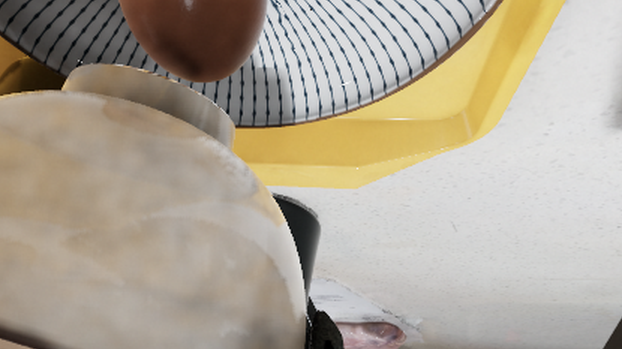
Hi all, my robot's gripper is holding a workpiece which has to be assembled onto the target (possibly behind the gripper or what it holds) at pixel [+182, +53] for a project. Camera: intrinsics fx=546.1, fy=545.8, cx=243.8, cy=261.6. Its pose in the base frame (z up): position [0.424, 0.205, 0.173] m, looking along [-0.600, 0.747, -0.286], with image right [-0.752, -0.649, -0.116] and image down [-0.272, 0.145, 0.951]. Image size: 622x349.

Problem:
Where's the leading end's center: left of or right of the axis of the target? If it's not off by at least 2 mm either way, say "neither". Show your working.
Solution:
Leading end at (154, 105), target at (182, 53)
Gap along the axis ≈ 15.1 mm
Pushed straight on, it lands at (163, 59)
Its miss has a component of 17.9 px left
Scale that way ≈ 3.63 px/mm
Offset = 17.9 / 3.63 = 4.9 mm
=> Left
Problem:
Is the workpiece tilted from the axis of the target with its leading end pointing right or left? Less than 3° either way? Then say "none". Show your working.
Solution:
Leading end at (154, 105)
50 mm back along its center line: (105, 281)
If it were straight, that would be at (122, 279)
The difference has a component of 17.0 px left
At about 3.97 px/mm, that's 17.0 / 3.97 = 4.3 mm
Its rear end leans asin(4.3 / 50) = 5° that way, so its leading end points right
=> Right
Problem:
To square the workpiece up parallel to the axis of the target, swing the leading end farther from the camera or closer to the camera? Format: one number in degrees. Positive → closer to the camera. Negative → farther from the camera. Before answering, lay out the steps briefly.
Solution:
If it were straight, the workpiece would be seen about 59° from end-on
It's seen about 71° from end-on
Its rear end leans 71 - 59 = 12° farther from the camera, so its leading end points closer to the camera
=> -12
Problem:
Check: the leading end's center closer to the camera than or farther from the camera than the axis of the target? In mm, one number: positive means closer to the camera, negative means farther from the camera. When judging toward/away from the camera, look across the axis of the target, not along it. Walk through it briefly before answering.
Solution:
Leading end at (154, 105), target at (182, 53)
Gap along the axis ≈ 15.1 mm
Pushed straight on, it lands at (163, 59)
Its miss has a component of 10.3 px farther from the camera
Scale that way ≈ 2.19 px/mm
Offset = 10.3 / 2.19 = 4.7 mm
=> -4.7
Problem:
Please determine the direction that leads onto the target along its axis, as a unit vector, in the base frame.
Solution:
[0.00, 0.00, -1.00]
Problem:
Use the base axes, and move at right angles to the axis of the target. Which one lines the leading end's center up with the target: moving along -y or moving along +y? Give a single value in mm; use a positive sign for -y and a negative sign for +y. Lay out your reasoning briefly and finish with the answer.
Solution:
Move right ≈ 4.9 mm, along [-0.89, -0.46, 0.00]
Move farther from the camera ≈ -4.7 mm, along [-0.46, 0.89, 0.00]
y: 4.9 × -0.46 + -4.7 × 0.89 = -6.4 mm
=> 6.4
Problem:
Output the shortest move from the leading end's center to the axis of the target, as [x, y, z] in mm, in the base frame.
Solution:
[-2.2, -6.4, 0.0]
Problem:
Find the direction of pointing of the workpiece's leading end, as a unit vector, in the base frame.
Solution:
[0.01, -0.21, -0.98]
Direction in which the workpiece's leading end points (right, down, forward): [0.24, -0.96, 0.11]
